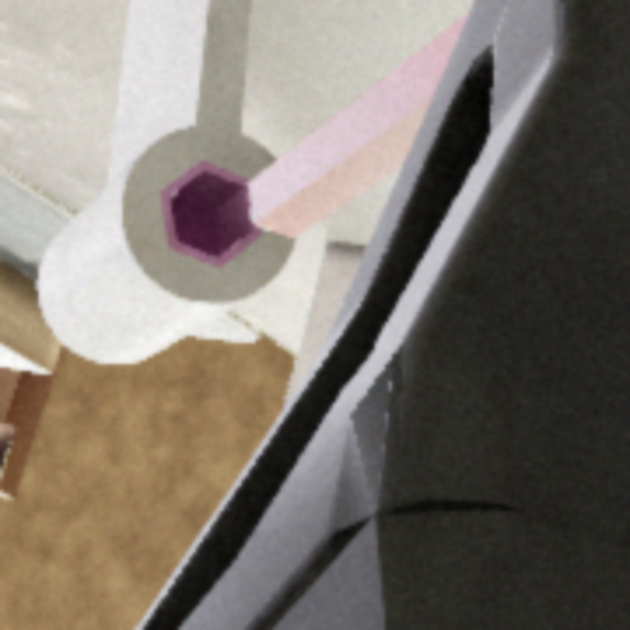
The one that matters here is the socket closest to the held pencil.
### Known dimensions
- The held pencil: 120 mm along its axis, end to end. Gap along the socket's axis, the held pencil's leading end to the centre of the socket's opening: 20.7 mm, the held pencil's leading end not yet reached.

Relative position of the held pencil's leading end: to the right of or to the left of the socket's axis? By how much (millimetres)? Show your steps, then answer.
Leading end at (255, 220), socket at (211, 213)
Gap along the axis ≈ 20.7 mm
Pushed straight in, it lands at (207, 254)
Its miss has a component of 2.4 px to the left
Scale that way ≈ 8.48 px/mm
Offset = 2.4 / 8.48 = 0.3 mm
Answer: 0.3 mm left
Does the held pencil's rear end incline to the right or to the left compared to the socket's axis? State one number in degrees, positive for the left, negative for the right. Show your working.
Leading end at (255, 220)
30 mm back along its center line: (351, 151)
If it were straight, that would be at (339, 160)
The difference has a component of 11.3 px to the right
At about 10.12 px/mm, that's 11.3 / 10.12 = 1.1 mm
Its rear end leans asin(1.1 / 30) = 2° that way, so its leading end points to the left
Answer: -2
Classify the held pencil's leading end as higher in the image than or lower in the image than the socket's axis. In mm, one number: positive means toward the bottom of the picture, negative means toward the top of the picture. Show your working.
Leading end at (255, 220), socket at (211, 213)
Gap along the axis ≈ 20.7 mm
Pushed straight in, it lands at (207, 254)
Its miss has a component of 40.4 px toward the bottom of the picture
Scale that way ≈ 8.51 px/mm
Offset = 40.4 / 8.51 = 4.7 mm
Answer: 4.7
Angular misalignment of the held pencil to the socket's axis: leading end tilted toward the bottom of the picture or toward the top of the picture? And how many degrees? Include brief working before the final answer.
Leading end at (255, 220)
30 mm back along its center line: (351, 151)
If it were straight, that would be at (339, 160)
The difference has a component of 10.2 px toward the top of the picture
At about 10.28 px/mm, that's 10.2 / 10.28 = 1.0 mm
Its rear end leans asin(1.0 / 30) = 2° that way, so its leading end points toward the bottom of the picture
Answer: 2° down
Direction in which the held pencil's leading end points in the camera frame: [-0.41, 0.29, 0.87]
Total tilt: 3°
